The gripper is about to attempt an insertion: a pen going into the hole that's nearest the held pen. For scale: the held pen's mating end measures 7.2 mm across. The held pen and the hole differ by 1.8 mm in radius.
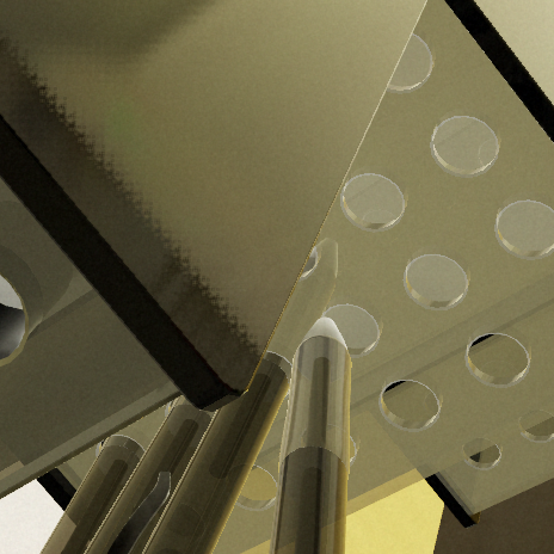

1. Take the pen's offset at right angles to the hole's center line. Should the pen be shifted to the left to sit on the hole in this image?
No
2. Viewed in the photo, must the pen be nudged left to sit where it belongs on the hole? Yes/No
No
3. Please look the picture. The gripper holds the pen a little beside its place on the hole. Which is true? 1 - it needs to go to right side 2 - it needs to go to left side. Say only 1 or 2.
1
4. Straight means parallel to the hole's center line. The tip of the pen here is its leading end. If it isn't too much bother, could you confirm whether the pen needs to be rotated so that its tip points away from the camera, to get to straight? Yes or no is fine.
No
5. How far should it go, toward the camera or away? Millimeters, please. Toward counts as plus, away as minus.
-1 mm
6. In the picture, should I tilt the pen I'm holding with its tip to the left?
No
